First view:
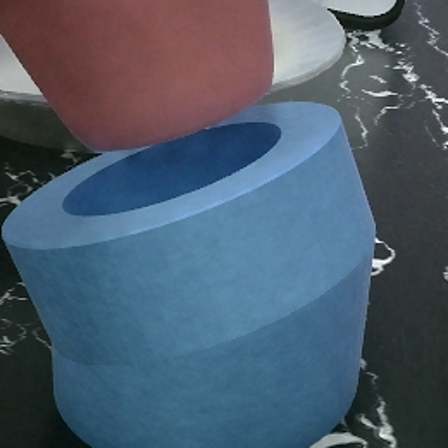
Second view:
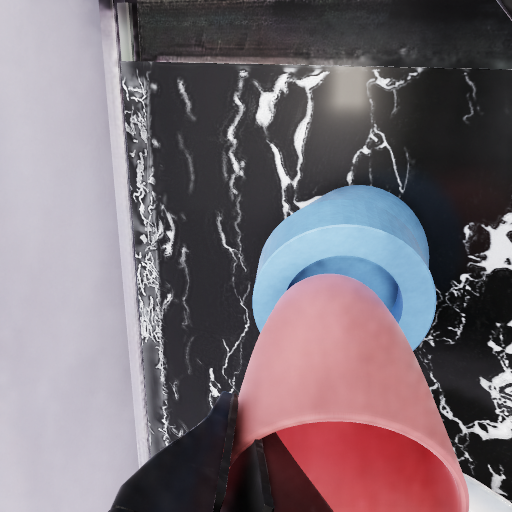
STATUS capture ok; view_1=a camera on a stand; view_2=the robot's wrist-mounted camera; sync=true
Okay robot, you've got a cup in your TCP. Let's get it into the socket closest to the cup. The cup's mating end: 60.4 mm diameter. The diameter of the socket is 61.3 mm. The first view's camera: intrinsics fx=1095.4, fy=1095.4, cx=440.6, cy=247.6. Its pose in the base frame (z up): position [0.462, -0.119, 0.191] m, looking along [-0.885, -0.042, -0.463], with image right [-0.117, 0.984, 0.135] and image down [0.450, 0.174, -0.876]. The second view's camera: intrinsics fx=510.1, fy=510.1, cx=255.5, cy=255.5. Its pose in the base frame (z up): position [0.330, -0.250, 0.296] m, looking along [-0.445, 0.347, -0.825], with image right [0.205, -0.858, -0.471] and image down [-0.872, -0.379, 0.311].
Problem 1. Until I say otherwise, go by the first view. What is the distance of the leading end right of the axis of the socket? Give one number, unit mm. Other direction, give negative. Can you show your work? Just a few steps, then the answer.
Leading end at (181, 117), socket at (173, 165)
Gap along the axis ≈ 12.7 mm
Pushed straight in, it lands at (198, 161)
Its miss has a component of 25.4 px right
Scale that way ≈ 3.78 px/mm
Offset = 25.4 / 3.78 = 6.7 mm
So: 6.7

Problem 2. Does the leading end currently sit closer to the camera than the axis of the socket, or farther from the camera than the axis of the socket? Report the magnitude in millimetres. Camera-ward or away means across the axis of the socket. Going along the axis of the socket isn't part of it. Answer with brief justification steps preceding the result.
The first view: leading end at (181, 117), socket at (173, 165)
The second view: leading end at (328, 316), socket at (342, 307)
Let g be the gap along the axis, d the offset away from the first view's camera, and s the offset to the right in the first view
s ≈ 6.7 mm
In the first view it looks 11.2 mm out along the axis: 0.97 g + 0.25 d = 11.2
In the second view it looks 3.8 mm out along the axis: 0.55 g + 0.83 d + 0.07 s = 3.8
Solving: g = 12.7 mm, d = -4.4 mm
So: closer, 4.4 mm
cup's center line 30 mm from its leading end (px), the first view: (139, 6)
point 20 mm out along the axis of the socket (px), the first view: (146, 96)
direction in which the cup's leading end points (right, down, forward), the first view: [0.26, 0.88, 0.38]
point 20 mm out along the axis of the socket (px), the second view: (344, 330)
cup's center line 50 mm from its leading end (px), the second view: (332, 385)
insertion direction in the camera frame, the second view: [0.10, -0.46, 0.88]
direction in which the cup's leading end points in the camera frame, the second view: [0.10, -0.46, 0.88]
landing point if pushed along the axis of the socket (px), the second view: (328, 302)
